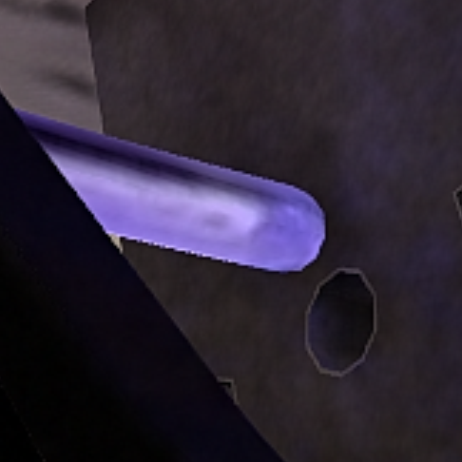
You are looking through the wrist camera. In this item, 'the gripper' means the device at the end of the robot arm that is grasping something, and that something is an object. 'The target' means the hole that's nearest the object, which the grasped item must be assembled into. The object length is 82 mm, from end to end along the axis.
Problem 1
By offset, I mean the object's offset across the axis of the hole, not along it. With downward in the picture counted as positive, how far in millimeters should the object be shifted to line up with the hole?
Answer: +5.7 mm
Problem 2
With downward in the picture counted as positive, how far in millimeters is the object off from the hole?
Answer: -5.7 mm
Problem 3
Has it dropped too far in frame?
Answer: No
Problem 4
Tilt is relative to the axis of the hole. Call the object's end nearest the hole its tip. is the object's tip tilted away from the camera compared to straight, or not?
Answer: yes
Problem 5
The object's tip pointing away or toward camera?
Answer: away
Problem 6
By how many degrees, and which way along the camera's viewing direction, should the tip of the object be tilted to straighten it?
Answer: 4° toward the camera
